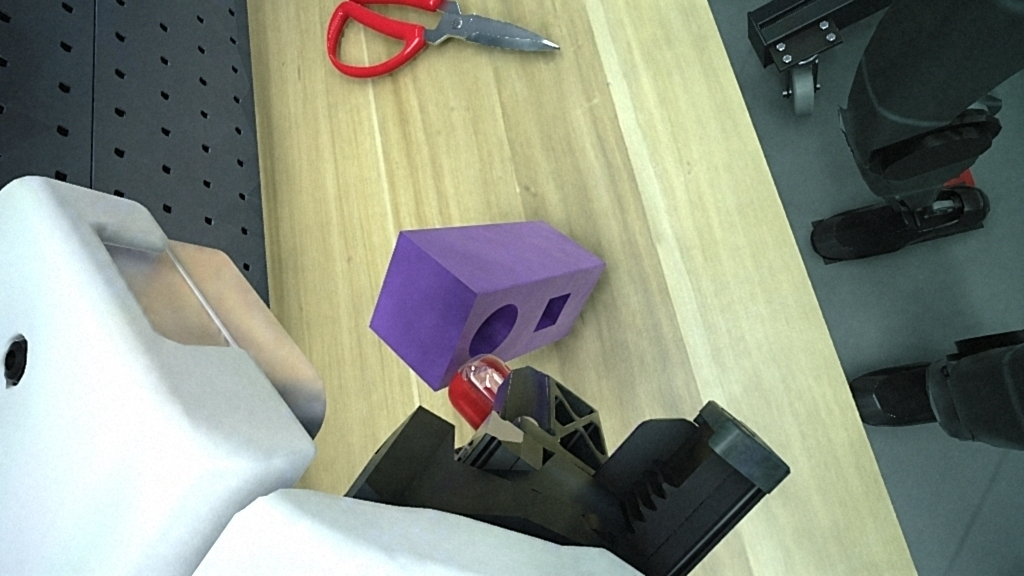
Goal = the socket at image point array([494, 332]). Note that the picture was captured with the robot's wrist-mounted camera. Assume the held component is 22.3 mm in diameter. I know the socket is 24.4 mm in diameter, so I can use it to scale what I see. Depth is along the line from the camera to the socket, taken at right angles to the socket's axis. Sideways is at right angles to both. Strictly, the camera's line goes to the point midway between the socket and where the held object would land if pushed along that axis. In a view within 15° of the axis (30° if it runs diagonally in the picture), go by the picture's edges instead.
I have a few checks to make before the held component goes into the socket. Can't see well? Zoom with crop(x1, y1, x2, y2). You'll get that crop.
crop(350, 240, 580, 470)
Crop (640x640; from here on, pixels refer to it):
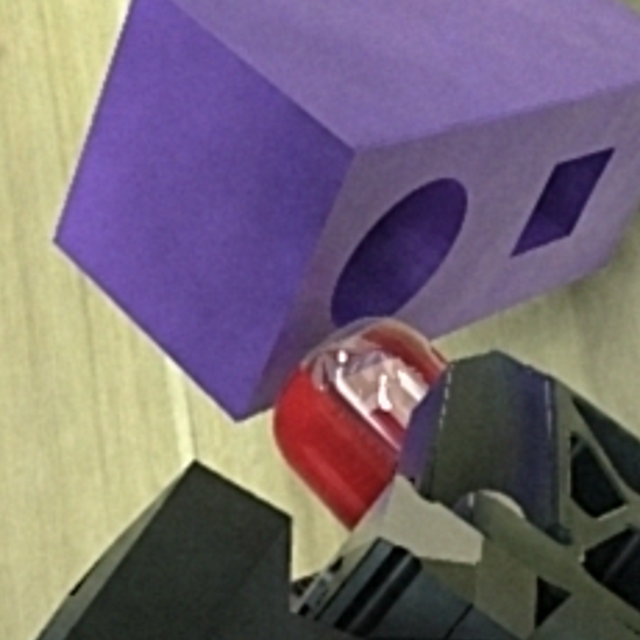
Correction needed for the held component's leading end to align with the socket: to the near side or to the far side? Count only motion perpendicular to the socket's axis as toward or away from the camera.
Far side
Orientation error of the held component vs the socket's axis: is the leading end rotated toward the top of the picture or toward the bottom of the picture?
Up
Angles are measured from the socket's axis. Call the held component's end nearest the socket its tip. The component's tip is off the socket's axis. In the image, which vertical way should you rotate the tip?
Down
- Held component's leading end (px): (324, 367)
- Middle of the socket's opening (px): (401, 256)
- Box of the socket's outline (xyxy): [330, 177, 467, 332]
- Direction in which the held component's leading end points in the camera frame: [-0.68, -0.60, 0.43]
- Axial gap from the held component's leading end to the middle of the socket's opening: 4 mm
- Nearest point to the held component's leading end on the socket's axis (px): (424, 276)
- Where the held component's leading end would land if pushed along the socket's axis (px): (301, 345)
